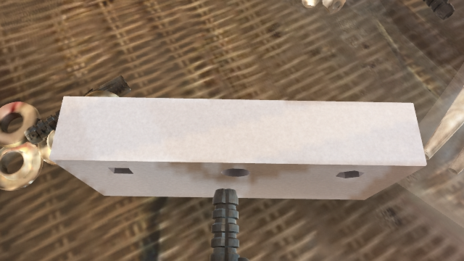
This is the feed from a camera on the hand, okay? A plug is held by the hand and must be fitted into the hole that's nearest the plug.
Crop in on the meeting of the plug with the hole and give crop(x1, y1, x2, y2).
crop(140, 131, 270, 261)
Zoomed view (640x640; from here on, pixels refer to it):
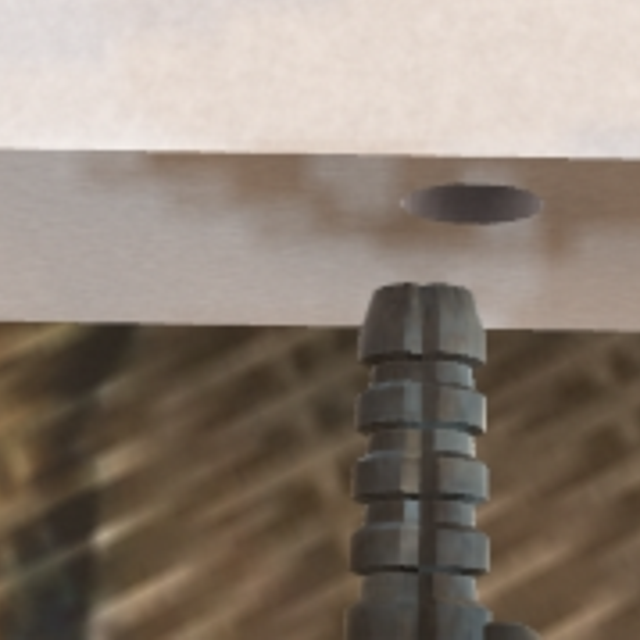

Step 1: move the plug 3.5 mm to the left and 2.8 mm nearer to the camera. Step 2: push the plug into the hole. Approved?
Not yet. That move goes the wrong way. Move the plug 3.5 mm to the right and 2.8 mm nearer to the camera. Then guide it straight in.

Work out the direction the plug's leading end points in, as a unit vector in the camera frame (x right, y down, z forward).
[0.01, -0.91, 0.41]

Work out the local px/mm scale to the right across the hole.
14.1

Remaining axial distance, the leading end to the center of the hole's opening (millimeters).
5.6 mm

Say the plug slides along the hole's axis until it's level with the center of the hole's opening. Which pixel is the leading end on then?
(424, 214)

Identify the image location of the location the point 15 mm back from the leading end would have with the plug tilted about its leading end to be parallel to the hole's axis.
(418, 509)
